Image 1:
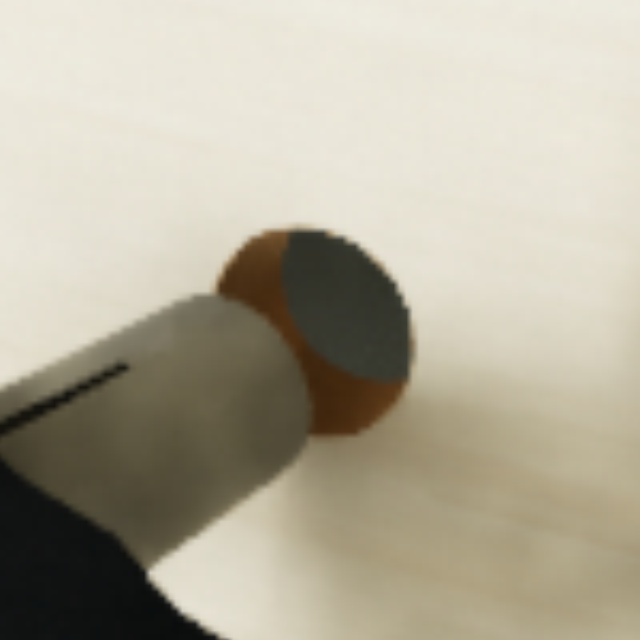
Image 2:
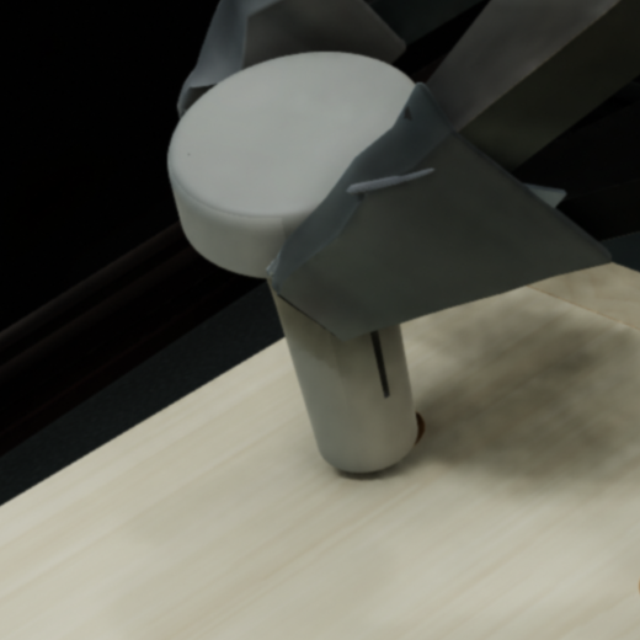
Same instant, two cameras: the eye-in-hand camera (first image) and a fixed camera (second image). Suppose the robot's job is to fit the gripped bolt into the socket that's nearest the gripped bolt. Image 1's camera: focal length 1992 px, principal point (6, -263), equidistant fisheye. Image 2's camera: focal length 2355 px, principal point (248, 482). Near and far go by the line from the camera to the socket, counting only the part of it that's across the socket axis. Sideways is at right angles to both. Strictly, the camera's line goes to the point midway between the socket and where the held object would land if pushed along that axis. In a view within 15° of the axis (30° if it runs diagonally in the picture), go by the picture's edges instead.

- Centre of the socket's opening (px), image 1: (309, 333)
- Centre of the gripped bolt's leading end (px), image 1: (229, 387)
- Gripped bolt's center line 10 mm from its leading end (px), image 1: (138, 442)
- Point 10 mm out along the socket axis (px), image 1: (246, 379)
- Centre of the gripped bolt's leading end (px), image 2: (367, 437)
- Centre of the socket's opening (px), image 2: (370, 431)
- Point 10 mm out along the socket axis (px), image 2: (361, 373)
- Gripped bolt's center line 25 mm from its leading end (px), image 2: (337, 306)
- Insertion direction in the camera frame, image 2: [0.15, 0.82, 0.56]
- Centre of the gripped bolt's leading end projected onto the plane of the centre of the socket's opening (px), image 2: (370, 455)
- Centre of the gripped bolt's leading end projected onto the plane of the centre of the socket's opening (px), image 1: (248, 373)
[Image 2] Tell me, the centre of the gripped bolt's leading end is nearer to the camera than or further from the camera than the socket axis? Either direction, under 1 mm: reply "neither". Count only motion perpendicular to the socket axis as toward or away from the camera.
Nearer
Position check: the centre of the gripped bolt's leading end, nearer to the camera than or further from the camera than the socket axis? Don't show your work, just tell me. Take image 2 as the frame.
Nearer
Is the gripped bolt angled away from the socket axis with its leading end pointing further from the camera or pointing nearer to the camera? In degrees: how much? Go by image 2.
Further, 11°
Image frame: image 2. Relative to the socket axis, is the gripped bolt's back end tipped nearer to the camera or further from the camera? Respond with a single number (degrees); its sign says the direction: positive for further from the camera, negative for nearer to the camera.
-11
